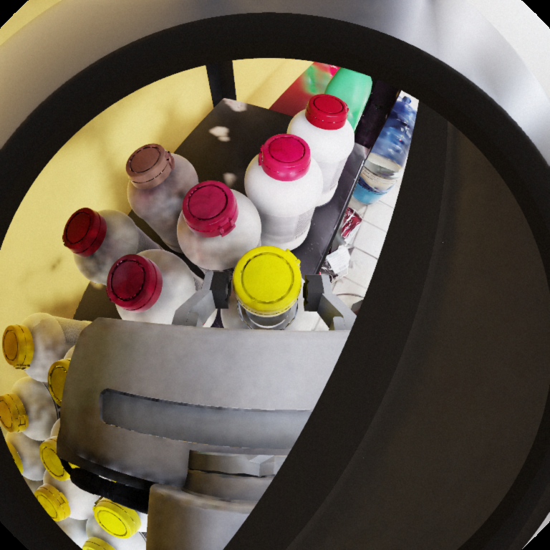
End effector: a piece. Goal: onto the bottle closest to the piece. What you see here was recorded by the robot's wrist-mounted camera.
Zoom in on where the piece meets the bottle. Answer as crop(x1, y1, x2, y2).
crop(200, 210, 360, 370)
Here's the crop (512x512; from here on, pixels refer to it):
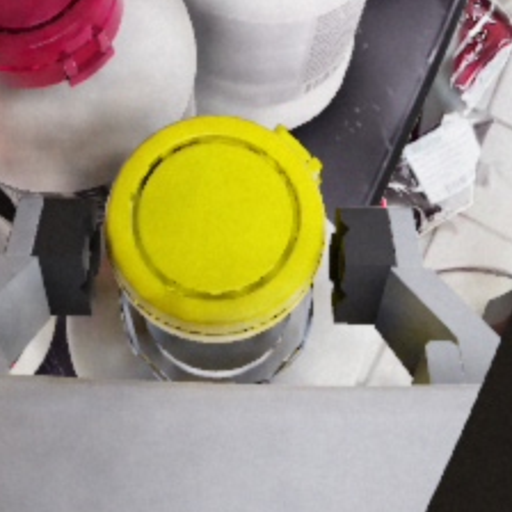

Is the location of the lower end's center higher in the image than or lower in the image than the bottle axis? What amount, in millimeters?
13.0 mm higher

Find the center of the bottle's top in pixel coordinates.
(216, 295)

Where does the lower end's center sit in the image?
(218, 231)

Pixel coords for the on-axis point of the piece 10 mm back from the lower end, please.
(219, 220)

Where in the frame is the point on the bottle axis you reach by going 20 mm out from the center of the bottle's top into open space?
(216, 280)

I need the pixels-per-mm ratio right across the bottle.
4.9

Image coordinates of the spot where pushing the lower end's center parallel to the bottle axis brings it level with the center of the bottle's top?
(218, 233)

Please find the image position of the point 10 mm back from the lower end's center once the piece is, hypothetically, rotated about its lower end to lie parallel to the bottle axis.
(218, 220)
